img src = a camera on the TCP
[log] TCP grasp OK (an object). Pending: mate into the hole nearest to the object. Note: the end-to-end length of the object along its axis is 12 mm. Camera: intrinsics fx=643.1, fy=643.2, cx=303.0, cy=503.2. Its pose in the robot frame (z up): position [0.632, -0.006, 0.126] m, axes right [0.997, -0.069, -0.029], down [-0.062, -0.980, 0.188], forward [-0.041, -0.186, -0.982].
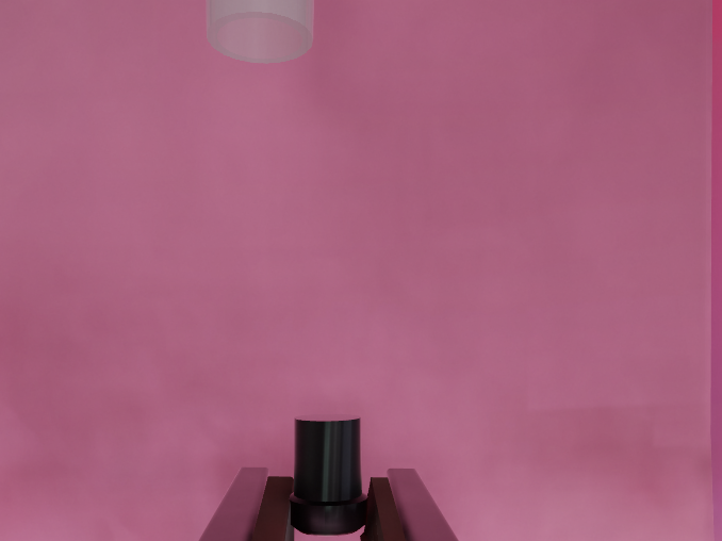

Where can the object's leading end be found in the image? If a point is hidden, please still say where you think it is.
(327, 417)

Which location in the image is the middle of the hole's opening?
(259, 39)

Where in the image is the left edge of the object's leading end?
(293, 417)

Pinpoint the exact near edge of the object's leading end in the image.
(328, 421)

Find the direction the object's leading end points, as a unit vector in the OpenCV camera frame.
[-0.02, -0.97, -0.24]

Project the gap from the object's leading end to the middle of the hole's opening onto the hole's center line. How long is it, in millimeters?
34 mm

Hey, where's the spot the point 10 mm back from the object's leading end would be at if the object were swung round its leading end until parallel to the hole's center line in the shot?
(324, 510)

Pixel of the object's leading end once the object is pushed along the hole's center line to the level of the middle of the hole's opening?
(336, 51)

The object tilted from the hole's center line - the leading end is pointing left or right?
left

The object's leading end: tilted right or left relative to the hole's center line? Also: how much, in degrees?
left, 2°

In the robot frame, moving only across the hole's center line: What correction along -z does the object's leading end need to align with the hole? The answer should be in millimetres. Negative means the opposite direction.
-2

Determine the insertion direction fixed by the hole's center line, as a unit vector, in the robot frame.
[0.09, 1.00, 0.03]

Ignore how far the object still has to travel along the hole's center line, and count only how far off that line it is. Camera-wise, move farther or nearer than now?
Nearer

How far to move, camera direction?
2 mm toward the camera.

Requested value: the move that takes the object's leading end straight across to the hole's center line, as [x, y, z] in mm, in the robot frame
[-7.0, 0.5, 2.2]

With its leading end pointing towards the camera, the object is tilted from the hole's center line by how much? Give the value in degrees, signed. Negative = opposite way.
1

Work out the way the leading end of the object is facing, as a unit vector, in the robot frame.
[0.05, 1.00, 0.05]
